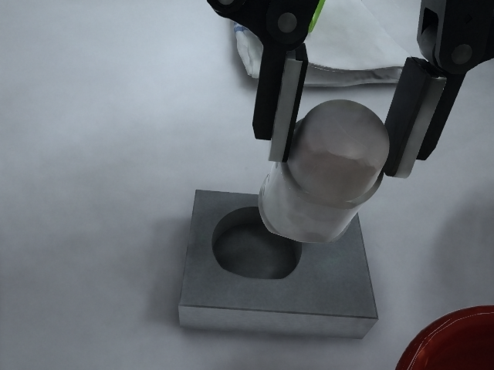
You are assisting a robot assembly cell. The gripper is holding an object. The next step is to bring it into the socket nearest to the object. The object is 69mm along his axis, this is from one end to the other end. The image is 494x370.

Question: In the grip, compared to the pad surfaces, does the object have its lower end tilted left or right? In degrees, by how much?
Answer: Left, 1 degree
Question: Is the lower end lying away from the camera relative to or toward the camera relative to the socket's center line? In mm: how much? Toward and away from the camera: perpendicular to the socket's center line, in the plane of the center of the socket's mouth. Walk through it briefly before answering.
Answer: Lower end at (304, 204), socket at (257, 242)
Gap along the axis ≈ 22.6 mm
Pushed straight in, it lands at (295, 231)
Its miss has a component of 21.4 px away from the camera
Scale that way ≈ 1.61 px/mm
Offset = 21.4 / 1.61 = 13.3 mm
Final answer: Away, 13.3 mm
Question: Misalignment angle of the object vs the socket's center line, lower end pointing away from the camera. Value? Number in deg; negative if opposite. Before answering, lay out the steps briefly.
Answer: If it were straight, the object would be seen about 41° from end-on
It's seen about 22° from end-on
Its tail end leans 41 - 22 = 19° toward the camera, so its lower end points away from the camera
Final answer: 19
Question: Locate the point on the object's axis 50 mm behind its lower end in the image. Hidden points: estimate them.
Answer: (334, 160)
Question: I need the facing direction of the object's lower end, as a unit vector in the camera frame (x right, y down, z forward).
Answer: [-0.08, 0.36, 0.93]
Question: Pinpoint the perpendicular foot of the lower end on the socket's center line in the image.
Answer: (262, 215)
